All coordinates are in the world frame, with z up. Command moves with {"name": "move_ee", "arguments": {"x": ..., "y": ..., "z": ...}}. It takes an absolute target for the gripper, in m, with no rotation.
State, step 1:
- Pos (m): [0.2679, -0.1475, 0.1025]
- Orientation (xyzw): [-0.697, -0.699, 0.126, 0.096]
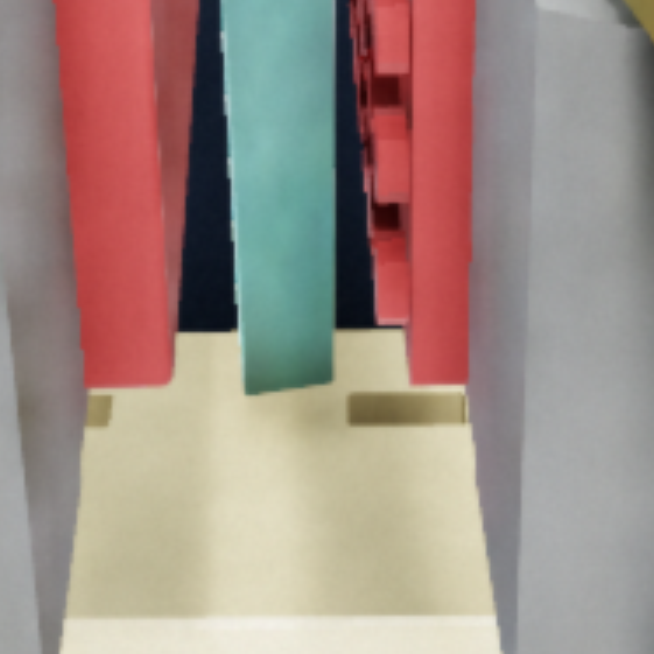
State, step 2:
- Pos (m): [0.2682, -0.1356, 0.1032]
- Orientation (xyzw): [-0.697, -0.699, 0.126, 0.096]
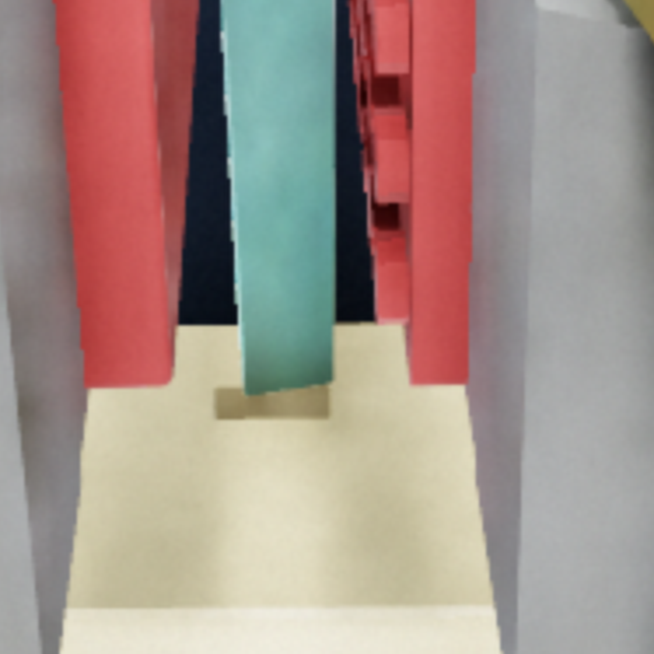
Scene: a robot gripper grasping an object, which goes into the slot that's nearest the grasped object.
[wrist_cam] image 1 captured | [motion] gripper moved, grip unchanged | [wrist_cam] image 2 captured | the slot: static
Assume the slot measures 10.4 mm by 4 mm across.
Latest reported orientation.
[-0.697, -0.699, 0.126, 0.096]
